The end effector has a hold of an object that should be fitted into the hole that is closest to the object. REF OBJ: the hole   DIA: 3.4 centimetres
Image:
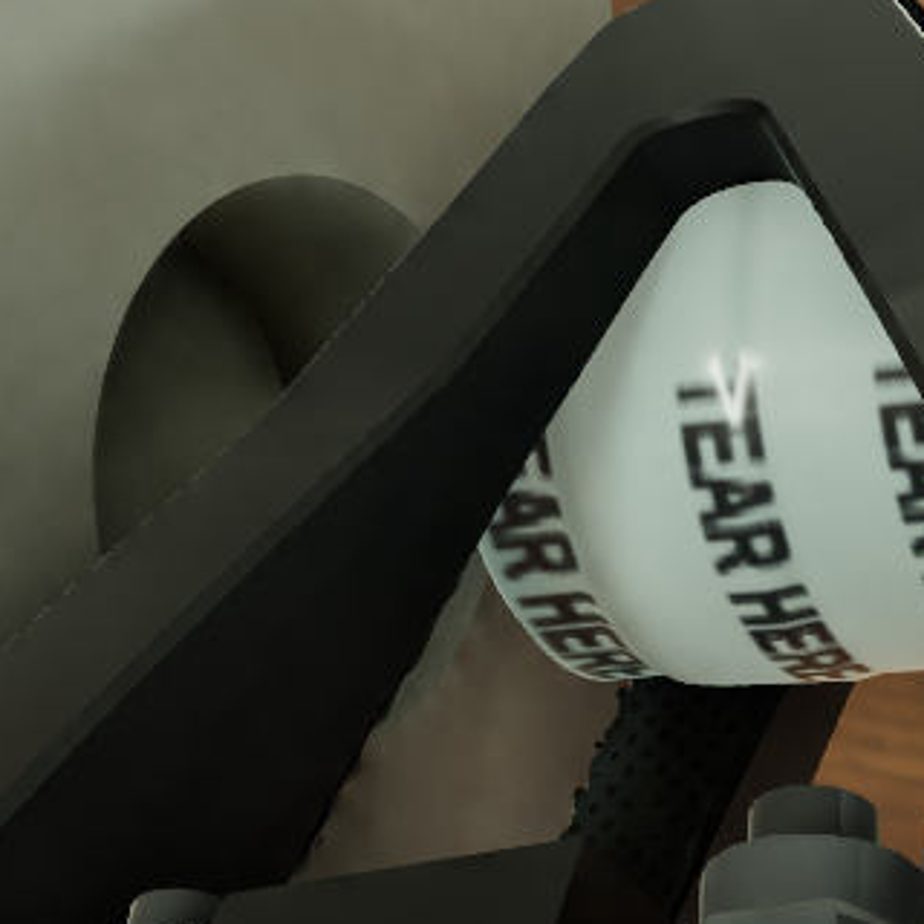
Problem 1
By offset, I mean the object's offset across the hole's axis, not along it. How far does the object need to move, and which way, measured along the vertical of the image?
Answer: 2.5 mm toward the bottom

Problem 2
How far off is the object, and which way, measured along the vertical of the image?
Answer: 2.5 mm toward the top

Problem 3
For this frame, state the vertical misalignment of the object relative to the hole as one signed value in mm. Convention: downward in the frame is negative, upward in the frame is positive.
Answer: +2.5 mm

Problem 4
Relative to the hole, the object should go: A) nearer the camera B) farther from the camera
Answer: A

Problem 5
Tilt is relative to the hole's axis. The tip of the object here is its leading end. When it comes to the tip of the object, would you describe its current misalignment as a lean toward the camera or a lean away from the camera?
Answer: Toward
